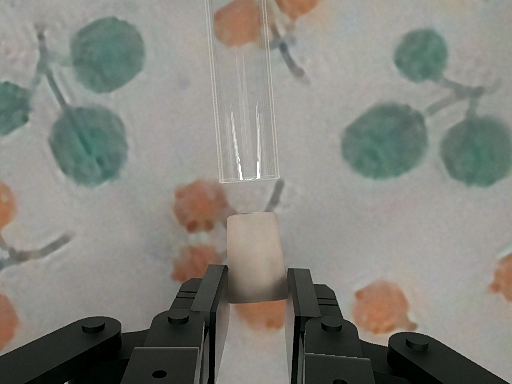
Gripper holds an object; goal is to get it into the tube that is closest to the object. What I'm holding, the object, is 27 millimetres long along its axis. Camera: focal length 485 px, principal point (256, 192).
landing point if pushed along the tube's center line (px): (249, 180)
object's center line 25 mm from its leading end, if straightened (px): (258, 292)
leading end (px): (251, 215)
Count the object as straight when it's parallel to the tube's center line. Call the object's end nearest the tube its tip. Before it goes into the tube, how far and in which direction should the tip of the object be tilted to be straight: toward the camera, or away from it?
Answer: 11° toward the camera
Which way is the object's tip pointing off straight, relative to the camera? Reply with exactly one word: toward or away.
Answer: away
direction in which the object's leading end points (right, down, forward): [-0.08, -0.98, 0.16]
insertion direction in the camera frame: [-0.08, -1.00, -0.03]
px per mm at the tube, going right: 3.1
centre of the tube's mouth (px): (249, 180)
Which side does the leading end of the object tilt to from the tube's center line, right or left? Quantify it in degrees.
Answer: 0 deg
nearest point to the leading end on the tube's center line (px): (252, 214)
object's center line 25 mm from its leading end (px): (258, 294)
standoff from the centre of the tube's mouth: 11.1 mm
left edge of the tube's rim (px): (223, 182)
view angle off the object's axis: 83 deg
